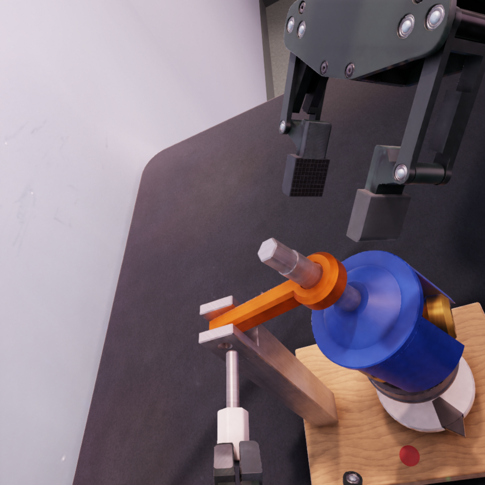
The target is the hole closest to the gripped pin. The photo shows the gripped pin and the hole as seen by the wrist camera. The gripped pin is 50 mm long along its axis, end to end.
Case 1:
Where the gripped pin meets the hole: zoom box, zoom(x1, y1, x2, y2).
zoom(190, 300, 290, 400)
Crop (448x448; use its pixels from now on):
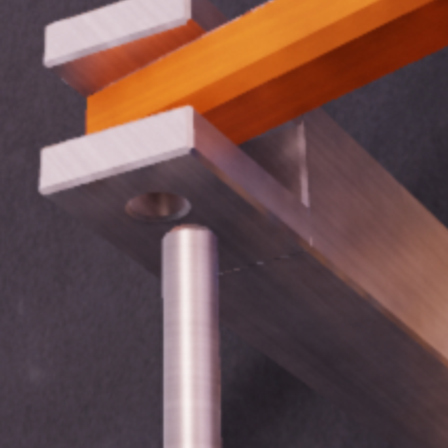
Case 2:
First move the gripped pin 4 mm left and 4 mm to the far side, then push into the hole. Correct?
Not yet. Tilt the gripped pin's back end 4° to the near side, pivoting on its leading end. Then make that move, and push it straight in.
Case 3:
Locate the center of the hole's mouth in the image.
(158, 206)
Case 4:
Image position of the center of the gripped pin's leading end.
(189, 231)
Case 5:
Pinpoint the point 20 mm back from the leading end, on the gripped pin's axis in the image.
(192, 414)
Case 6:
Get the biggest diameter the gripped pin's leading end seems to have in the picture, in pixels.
54 px
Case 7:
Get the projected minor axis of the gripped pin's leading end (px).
20 px
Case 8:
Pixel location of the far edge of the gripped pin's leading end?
(189, 241)
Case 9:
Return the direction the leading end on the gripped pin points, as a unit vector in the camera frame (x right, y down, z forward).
[-0.03, -0.82, 0.58]
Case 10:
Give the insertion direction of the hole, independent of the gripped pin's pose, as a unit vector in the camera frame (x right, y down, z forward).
[-0.03, -0.77, 0.64]
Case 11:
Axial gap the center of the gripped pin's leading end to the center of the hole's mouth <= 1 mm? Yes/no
No
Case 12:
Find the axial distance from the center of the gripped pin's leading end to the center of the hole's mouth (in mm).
5 mm
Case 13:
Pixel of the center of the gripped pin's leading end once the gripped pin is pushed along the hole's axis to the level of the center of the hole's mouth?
(189, 188)
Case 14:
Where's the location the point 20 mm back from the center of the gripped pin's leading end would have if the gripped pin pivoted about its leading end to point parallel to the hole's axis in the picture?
(192, 409)
